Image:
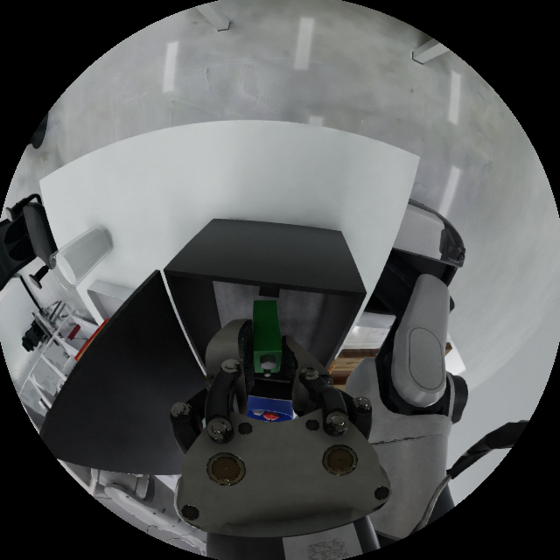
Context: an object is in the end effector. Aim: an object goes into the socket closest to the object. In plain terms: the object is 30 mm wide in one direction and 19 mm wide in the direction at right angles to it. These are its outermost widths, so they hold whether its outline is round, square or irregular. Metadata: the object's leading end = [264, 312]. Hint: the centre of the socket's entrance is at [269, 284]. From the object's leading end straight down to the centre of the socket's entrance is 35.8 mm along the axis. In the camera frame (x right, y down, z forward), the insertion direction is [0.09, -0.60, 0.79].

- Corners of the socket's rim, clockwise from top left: [259, 270], [281, 272], [279, 298], [258, 295]
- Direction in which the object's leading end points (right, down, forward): [-0.09, -0.58, 0.81]
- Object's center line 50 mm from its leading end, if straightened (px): [254, 363]
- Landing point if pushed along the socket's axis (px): [270, 286]
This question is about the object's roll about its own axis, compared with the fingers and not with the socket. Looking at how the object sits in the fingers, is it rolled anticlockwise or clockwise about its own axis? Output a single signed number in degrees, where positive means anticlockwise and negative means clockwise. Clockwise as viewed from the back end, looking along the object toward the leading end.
0
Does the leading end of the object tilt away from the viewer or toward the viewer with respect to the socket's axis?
Away
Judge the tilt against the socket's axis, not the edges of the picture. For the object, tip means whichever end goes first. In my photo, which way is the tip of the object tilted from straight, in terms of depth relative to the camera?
Away from the camera
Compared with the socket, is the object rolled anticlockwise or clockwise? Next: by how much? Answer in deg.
0 degrees
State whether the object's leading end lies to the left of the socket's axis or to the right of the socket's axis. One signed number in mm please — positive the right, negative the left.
+0.8
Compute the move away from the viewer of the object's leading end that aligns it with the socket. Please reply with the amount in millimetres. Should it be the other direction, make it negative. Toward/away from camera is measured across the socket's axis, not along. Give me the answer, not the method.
-1.7
